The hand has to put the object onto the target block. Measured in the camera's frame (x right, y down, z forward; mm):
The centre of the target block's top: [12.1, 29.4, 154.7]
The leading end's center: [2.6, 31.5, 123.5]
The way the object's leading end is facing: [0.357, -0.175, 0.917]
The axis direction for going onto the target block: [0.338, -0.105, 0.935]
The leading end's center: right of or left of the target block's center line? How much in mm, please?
2 mm right
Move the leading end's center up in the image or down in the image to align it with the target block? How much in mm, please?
1 mm down
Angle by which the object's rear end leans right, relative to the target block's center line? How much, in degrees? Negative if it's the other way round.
-1
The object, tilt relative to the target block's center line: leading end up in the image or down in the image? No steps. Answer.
Up
